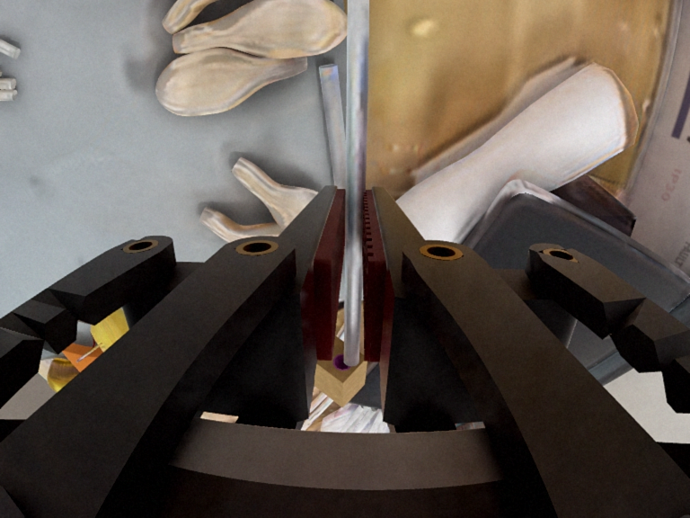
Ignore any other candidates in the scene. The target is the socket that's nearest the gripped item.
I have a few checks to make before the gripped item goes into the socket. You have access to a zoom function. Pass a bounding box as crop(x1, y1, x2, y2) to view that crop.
crop(300, 290, 410, 400)
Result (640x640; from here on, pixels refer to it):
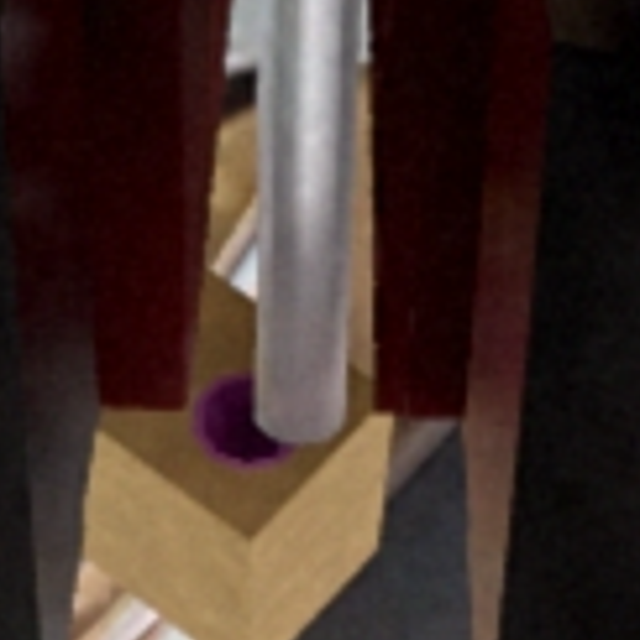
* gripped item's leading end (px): [300, 415]
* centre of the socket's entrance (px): [249, 419]
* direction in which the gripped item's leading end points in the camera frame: [-0.01, 0.89, 0.45]
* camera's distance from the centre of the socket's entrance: 16.8 cm
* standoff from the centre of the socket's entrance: 6.7 mm
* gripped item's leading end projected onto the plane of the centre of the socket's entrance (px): [298, 456]
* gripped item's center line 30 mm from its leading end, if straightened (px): [309, 186]
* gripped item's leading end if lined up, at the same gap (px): [249, 377]
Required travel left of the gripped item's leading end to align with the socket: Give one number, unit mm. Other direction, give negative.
4.0
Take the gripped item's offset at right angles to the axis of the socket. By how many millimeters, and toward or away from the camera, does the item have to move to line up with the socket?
3.5 mm away from the camera.
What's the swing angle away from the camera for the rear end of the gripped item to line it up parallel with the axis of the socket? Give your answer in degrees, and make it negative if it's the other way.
-15
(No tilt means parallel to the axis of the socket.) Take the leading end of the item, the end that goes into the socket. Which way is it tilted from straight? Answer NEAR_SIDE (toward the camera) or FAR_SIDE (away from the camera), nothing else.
NEAR_SIDE
